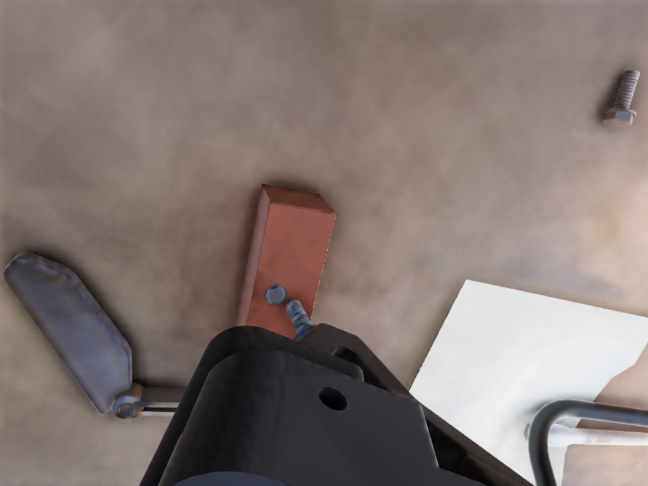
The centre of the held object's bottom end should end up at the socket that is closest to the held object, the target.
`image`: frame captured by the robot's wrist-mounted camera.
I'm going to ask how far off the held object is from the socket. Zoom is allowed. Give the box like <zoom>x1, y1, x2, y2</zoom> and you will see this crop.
<zoom>250, 260, 350, 360</zoom>
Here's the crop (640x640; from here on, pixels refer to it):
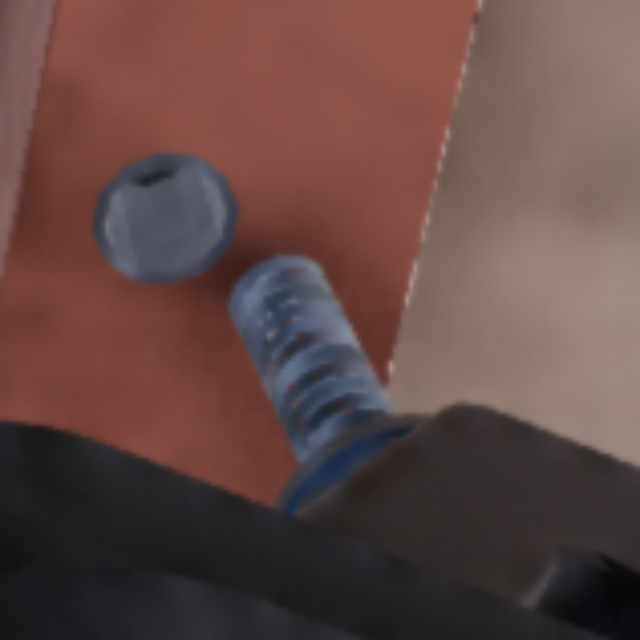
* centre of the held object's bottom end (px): (278, 296)
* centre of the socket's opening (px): (165, 218)
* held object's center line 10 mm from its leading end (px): (335, 412)
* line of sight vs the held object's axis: 43°
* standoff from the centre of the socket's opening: 2.1 mm
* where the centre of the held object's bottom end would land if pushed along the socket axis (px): (272, 278)
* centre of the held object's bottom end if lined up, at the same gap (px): (170, 235)
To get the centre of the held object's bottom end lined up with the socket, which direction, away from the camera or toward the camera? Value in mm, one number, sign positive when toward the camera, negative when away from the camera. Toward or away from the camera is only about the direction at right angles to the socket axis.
5.7
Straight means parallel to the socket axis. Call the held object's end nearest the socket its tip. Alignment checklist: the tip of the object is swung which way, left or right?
left
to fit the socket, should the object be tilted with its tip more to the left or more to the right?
right
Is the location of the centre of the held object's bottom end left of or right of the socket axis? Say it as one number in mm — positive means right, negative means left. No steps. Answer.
4.7
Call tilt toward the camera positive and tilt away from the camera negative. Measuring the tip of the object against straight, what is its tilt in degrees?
+13°
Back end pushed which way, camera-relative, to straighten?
Toward the camera.
